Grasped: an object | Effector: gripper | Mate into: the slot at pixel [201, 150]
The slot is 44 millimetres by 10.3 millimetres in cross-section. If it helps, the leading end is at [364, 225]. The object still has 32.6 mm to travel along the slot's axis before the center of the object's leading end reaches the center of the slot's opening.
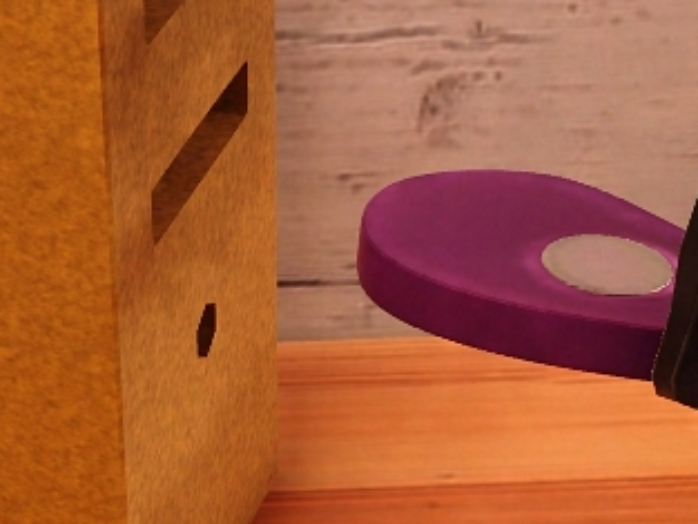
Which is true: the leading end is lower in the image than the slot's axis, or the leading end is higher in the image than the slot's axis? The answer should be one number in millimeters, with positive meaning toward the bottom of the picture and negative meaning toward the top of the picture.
+7.2

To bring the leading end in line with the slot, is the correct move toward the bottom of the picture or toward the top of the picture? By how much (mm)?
Up, 7.2 mm
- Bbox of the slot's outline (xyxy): [150, 57, 248, 249]

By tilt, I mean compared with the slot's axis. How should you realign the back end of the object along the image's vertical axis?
Tilt it up

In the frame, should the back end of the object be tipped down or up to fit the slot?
up
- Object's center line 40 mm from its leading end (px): [637, 283]
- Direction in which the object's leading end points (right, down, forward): [-0.92, -0.22, 0.32]

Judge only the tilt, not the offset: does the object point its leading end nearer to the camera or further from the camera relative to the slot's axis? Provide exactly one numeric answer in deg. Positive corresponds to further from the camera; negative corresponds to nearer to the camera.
+0.3
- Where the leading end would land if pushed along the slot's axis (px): [154, 190]

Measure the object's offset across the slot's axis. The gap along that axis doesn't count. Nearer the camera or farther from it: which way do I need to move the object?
Farther from it.

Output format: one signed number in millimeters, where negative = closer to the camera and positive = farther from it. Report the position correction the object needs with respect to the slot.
19.8

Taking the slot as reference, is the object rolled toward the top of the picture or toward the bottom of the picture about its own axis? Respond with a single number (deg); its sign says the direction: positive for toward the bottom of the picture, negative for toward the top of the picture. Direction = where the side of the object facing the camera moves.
-6.4
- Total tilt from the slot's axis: 2.7°
